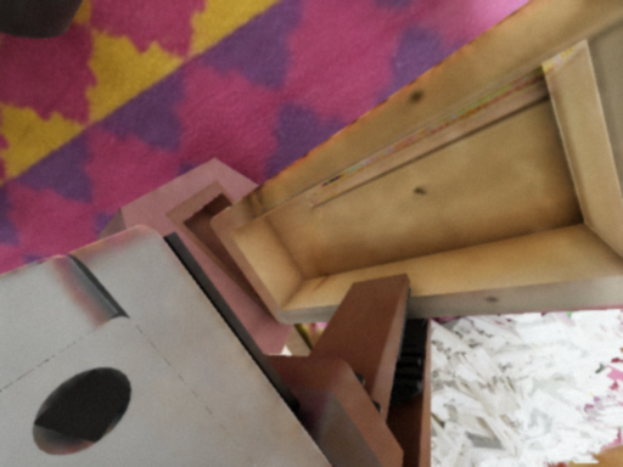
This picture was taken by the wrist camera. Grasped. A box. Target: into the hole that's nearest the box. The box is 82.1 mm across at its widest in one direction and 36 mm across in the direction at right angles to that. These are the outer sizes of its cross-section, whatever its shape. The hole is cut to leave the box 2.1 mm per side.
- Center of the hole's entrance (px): (247, 252)
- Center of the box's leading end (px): (262, 260)
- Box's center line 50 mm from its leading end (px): (316, 242)
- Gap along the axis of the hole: 1.21 cm
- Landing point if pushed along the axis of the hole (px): (251, 265)
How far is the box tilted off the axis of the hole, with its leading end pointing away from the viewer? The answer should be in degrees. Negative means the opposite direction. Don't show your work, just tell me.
5
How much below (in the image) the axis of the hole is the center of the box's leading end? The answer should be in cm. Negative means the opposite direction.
0.99
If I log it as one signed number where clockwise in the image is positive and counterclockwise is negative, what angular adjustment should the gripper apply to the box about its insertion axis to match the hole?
-10°
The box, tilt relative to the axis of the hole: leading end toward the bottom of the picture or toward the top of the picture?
Up
